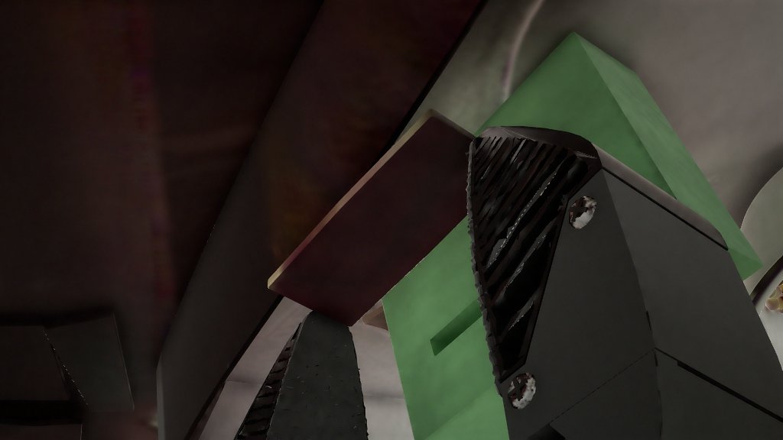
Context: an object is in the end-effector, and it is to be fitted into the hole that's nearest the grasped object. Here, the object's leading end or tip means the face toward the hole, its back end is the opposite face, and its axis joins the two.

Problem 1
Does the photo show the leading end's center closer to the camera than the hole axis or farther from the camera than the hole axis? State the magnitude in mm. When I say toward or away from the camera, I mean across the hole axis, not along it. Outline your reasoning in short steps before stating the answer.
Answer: Leading end at (427, 253), hole at (511, 279)
Gap along the axis ≈ 28.1 mm
Pushed straight in, it lands at (514, 286)
Its miss has a component of 5.2 px closer to the camera
Scale that way ≈ 2.82 px/mm
Offset = 5.2 / 2.82 = 1.8 mm
So: Closer, 1.8 mm
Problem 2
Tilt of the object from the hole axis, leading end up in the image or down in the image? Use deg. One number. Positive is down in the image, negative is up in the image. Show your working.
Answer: Leading end at (427, 253)
20 mm back along its center line: (355, 213)
If it were straight, that would be at (355, 226)
The difference has a component of 11.6 px up in the image
At about 4.71 px/mm, that's 11.6 / 4.71 = 2.5 mm
Its back end leans asin(2.5 / 20) = 7° that way, so its leading end points down in the image
So: 7
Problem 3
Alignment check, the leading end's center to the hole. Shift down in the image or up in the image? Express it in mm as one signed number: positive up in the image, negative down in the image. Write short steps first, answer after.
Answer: Leading end at (427, 253), hole at (511, 279)
Gap along the axis ≈ 28.1 mm
Pushed straight in, it lands at (514, 286)
Its miss has a component of 5.6 px down in the image
Scale that way ≈ 4.09 px/mm
Offset = 5.6 / 4.09 = 1.4 mm
So: 1.4
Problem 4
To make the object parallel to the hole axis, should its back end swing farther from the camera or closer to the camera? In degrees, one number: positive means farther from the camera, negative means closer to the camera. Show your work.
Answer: Leading end at (427, 253)
20 mm back along its center line: (355, 213)
If it were straight, that would be at (355, 226)
The difference has a component of 6.3 px farther from the camera
At about 2.43 px/mm, that's 6.3 / 2.43 = 2.6 mm
Its back end leans asin(2.6 / 20) = 7° that way, so its leading end points closer to the camera
So: -7
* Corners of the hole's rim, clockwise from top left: (429, 340), (599, 189), (608, 206), (434, 357)
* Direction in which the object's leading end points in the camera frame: [0.79, 0.44, 0.43]
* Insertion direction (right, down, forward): [0.78, 0.31, 0.55]
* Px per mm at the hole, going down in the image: 4.1
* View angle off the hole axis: 47°
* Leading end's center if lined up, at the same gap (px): (424, 246)
